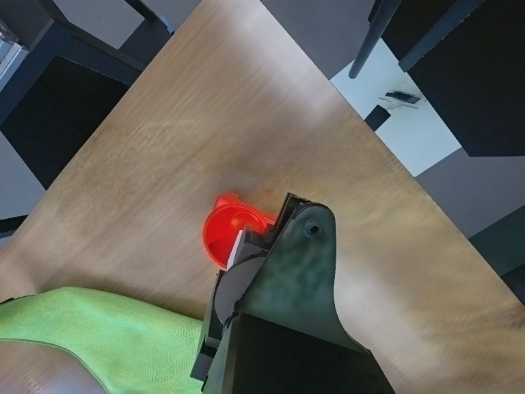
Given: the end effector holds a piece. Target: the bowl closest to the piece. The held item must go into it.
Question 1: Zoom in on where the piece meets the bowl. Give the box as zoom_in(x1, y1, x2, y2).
zoom_in(140, 140, 330, 330)
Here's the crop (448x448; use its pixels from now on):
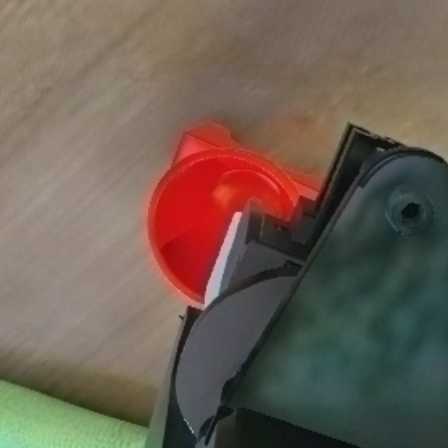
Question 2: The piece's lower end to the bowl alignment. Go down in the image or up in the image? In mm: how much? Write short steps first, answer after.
Leading end at (263, 263), bowl at (225, 232)
Gap along the axis ≈ 8.3 mm
Pushed straight in, it lands at (270, 252)
Its miss has a component of 17.4 px down in the image
Scale that way ≈ 3.47 px/mm
Offset = 17.4 / 3.47 = 5.0 mm
So: Up, 5.0 mm
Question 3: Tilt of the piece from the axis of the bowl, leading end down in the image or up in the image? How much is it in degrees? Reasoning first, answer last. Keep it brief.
Leading end at (263, 263)
10 mm back along its center line: (265, 280)
If it were straight, that would be at (254, 278)
The difference has a component of 1.6 px down in the image
At about 3.89 px/mm, that's 1.6 / 3.89 = 0.4 mm
Its tail end leans asin(0.4 / 10) = 2° that way, so its leading end points up in the image
So: Up, 2°
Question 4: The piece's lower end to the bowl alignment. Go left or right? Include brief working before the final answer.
Leading end at (263, 263), bowl at (225, 232)
Gap along the axis ≈ 8.3 mm
Pushed straight in, it lands at (270, 252)
Its miss has a component of 44.5 px right
Scale that way ≈ 3.5 px/mm
Offset = 44.5 / 3.5 = 12.7 mm
So: Left
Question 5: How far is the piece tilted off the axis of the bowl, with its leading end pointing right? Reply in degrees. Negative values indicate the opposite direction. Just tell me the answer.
-16
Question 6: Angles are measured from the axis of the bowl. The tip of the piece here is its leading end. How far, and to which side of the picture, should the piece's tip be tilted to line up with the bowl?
16° to the right
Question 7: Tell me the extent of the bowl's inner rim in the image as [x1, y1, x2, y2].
[154, 157, 299, 303]
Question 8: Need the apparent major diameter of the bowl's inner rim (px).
152 px
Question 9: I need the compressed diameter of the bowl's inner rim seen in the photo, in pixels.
140 px
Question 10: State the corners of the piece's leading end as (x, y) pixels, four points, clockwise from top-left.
(235, 209), (321, 238), (289, 315), (205, 288)
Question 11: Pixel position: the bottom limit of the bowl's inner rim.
(226, 303)
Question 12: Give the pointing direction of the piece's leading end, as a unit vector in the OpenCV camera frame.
[-0.09, -0.19, 0.98]
